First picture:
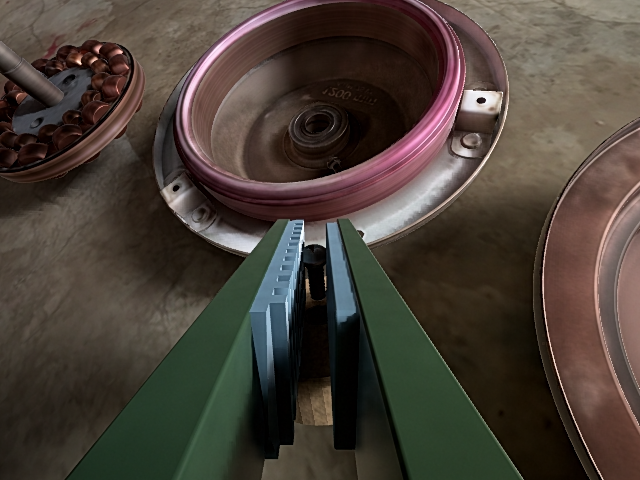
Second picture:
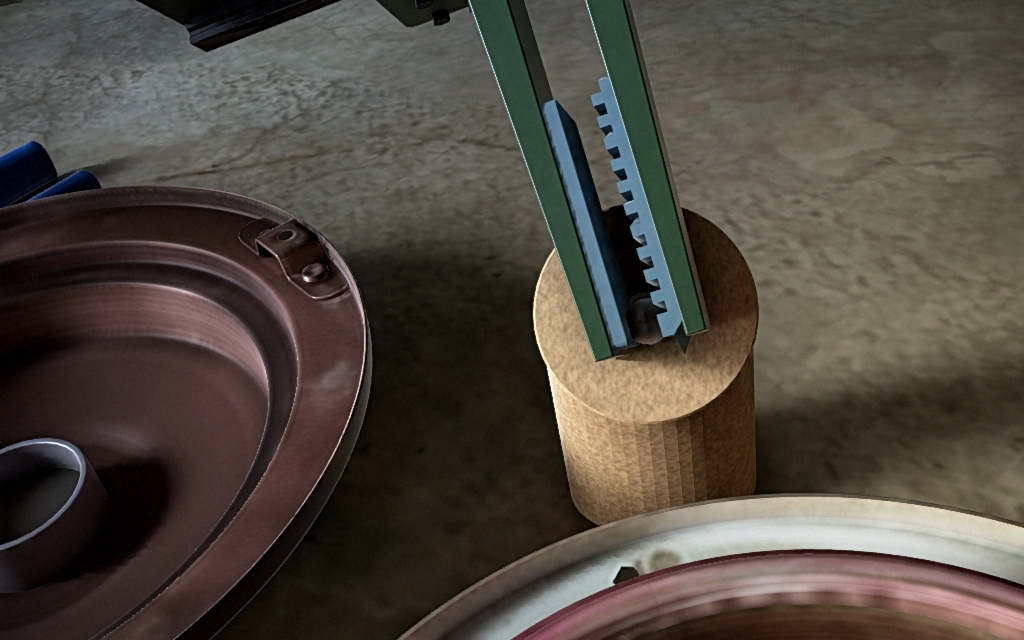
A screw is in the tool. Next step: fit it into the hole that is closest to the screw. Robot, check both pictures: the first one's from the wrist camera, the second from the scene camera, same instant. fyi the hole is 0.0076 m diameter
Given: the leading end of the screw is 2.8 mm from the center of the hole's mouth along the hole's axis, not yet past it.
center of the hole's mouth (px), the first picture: [319, 314]
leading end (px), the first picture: [318, 296]
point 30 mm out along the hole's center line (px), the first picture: [304, 211]
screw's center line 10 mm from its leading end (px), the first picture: [315, 267]
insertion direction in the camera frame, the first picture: [0.12, 0.92, 0.36]
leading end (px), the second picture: [651, 333]
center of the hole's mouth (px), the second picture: [644, 311]
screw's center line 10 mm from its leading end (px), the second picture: [648, 324]
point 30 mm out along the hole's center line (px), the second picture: [642, 291]
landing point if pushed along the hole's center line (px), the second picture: [651, 334]
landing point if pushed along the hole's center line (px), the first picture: [319, 304]
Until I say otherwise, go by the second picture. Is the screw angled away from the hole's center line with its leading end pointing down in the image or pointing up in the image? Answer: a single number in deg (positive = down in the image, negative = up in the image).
4
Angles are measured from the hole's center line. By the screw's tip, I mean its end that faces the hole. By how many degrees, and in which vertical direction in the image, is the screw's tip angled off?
4° down
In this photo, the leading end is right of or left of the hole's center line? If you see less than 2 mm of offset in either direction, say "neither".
neither
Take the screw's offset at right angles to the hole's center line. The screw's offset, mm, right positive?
1 mm
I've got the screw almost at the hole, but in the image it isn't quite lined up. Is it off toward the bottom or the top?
bottom
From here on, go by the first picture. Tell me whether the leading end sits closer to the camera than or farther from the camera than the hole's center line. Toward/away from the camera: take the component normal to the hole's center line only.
farther
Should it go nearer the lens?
Yes
